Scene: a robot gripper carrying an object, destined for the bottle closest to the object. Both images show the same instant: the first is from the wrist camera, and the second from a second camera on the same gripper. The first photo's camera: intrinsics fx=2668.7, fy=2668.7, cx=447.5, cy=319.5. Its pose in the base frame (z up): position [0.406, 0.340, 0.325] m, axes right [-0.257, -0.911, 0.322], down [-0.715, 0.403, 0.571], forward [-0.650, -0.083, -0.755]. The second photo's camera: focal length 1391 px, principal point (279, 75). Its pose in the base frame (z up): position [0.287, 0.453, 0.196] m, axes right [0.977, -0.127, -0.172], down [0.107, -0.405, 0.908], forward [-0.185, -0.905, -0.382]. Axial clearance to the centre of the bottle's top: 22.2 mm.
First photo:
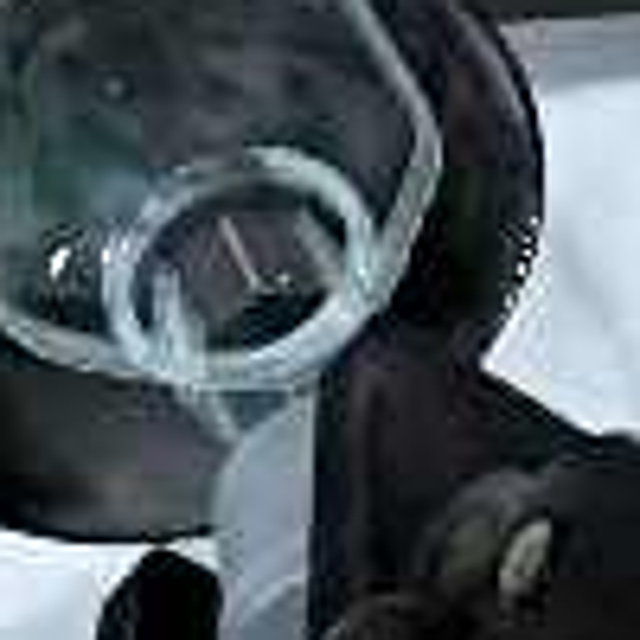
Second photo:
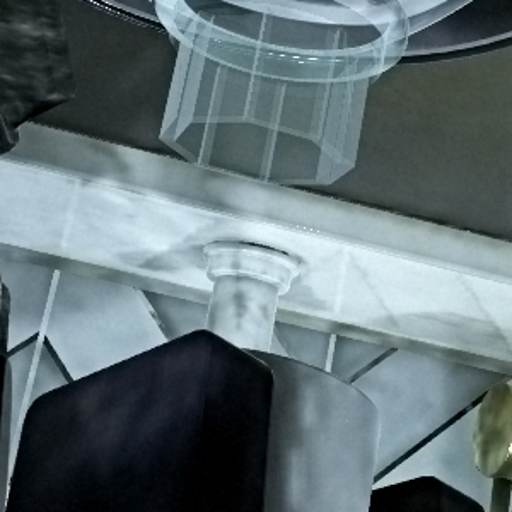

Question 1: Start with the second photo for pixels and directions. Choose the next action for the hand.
Swing the object's tail end 12° further from the camera, pivoting on its leading end. Move the object 3 mm to the left. Then slide it straight on.
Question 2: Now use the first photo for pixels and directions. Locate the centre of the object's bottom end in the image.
(363, 498)
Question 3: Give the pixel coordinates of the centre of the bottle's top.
(284, 363)
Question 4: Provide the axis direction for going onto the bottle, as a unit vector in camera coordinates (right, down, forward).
[-0.32, -0.57, 0.76]
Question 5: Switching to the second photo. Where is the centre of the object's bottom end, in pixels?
(247, 401)
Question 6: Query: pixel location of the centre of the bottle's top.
(255, 153)
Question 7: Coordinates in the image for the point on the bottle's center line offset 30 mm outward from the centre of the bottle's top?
(191, 487)
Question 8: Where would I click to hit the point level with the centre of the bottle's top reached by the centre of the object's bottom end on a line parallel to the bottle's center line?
(291, 160)
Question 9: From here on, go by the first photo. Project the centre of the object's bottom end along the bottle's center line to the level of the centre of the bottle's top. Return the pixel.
(283, 331)
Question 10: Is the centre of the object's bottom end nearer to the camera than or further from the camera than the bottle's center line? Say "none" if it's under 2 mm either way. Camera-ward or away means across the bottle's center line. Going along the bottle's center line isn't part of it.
Nearer
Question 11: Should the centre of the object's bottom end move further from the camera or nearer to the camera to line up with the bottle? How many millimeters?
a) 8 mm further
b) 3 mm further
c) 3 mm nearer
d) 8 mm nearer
b
